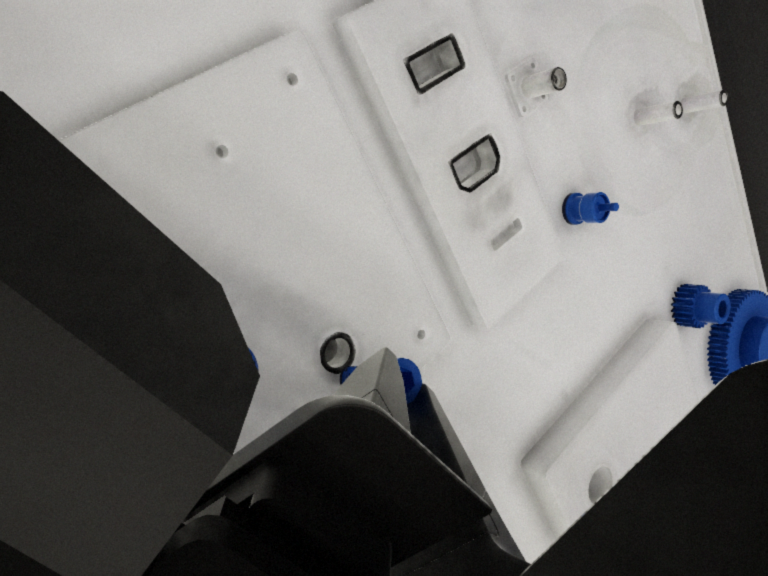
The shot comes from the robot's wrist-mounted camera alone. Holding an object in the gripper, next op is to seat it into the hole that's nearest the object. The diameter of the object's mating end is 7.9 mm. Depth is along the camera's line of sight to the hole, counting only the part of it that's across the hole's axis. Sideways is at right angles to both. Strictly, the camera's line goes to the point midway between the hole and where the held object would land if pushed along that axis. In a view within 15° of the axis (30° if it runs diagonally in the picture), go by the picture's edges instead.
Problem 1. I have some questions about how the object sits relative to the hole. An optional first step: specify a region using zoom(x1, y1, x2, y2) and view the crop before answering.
zoom(280, 300, 410, 430)
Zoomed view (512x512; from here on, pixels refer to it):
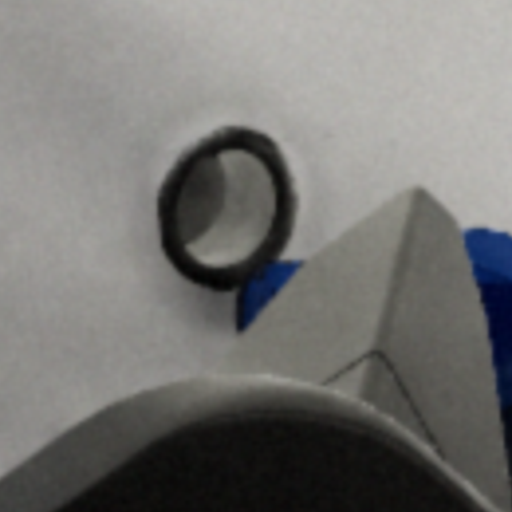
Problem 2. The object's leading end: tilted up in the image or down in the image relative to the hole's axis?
down
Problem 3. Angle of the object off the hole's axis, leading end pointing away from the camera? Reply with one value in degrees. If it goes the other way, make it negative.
4
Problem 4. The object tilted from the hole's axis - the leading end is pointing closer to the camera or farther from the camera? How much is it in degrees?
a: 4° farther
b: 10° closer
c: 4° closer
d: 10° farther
a
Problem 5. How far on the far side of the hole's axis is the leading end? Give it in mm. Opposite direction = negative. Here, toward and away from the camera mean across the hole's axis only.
4.7
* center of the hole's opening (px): [228, 209]
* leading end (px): [277, 312]
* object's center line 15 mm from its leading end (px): [383, 316]
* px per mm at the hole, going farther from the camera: 11.0
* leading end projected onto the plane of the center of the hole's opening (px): [248, 300]
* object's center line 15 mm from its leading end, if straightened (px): [384, 355]
